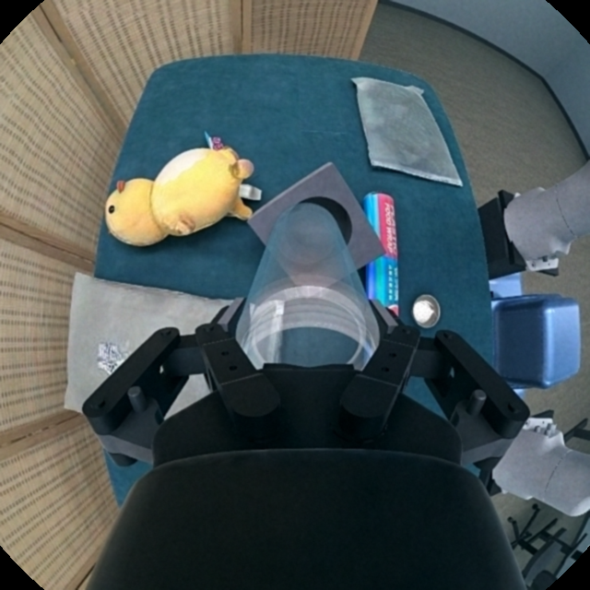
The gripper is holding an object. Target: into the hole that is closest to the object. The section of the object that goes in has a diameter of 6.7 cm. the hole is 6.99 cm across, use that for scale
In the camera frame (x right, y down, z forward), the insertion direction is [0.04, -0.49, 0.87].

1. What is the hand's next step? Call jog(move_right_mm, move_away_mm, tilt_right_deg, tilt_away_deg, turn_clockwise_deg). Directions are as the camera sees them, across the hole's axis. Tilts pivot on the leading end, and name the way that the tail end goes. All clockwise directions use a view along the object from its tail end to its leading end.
jog(13.1, -2.5, -1, -1, 0)
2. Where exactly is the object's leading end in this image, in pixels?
(306, 233)
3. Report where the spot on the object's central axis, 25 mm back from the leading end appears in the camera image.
(306, 241)
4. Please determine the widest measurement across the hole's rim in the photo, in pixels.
67
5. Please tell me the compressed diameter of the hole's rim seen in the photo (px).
64
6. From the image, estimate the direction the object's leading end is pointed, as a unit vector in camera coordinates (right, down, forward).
[0.03, -0.51, 0.86]
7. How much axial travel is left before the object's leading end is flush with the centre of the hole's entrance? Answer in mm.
Unclear from this far: about 0 to 15 mm. A closer look would settle it.
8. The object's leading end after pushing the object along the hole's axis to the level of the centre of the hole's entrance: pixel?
(306, 232)
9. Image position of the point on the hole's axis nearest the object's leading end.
(318, 230)
